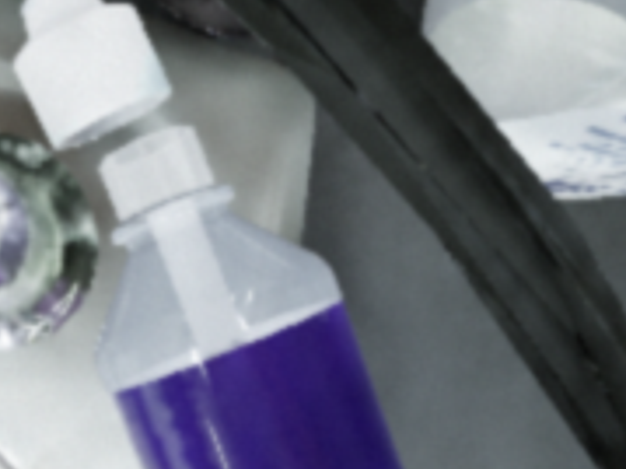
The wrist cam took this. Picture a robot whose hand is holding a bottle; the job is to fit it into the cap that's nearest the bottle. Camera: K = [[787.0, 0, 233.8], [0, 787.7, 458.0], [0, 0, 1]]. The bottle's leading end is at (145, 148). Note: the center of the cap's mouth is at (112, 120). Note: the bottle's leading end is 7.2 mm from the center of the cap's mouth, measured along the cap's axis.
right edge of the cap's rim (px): (161, 96)
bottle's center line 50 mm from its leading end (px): (246, 403)
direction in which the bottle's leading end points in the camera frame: [-0.37, -0.91, -0.19]
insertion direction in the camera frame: [-0.41, -0.86, -0.29]
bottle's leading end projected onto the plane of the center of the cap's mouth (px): (127, 108)
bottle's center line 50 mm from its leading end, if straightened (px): (257, 393)
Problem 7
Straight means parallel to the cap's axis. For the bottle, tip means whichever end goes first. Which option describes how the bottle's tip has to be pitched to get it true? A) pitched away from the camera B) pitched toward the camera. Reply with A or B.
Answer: B
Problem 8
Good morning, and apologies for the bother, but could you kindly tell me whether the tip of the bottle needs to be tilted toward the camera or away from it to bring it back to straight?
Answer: Toward
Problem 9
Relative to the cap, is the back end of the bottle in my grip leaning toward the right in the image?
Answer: No
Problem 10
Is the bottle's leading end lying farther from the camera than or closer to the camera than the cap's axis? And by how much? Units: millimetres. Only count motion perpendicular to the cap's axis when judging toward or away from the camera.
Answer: Unclear from this view: probably between 12.0 mm closer and 8.0 mm farther. A closer look or another angle would help.
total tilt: 6.9 degrees
